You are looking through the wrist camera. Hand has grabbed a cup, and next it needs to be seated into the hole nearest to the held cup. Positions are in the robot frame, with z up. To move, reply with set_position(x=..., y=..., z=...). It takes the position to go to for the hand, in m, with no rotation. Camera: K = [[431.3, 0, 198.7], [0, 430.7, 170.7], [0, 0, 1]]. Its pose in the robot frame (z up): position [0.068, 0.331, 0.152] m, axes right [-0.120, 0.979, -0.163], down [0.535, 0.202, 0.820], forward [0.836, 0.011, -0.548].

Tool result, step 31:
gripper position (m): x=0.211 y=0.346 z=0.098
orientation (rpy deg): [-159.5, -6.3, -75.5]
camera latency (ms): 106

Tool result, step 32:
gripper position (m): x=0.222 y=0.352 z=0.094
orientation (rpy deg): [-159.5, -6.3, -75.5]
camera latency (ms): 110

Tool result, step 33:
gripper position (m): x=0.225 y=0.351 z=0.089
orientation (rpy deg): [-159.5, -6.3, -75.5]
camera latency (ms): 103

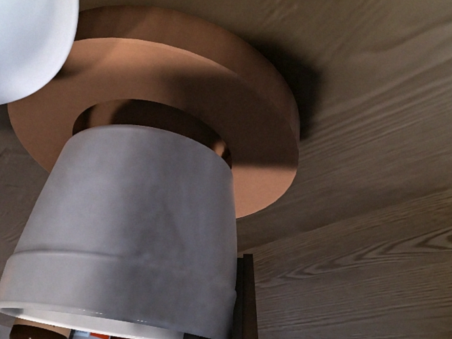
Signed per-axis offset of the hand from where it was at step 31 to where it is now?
x=0.014 y=0.005 z=-0.009

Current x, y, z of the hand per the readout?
x=0.225 y=0.351 z=0.089

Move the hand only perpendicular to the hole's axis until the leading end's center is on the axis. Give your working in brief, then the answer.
Now at x=0.225 y=0.351 z=0.089
Move by x=0.018 y=-0.003 z=0.000
x: 0.225 + 0.018 = 0.243
y: 0.351 - 0.003 = 0.348
z: 0.089 + 0.000 = 0.089
Final answer: set_position(x=0.243, y=0.348, z=0.089)
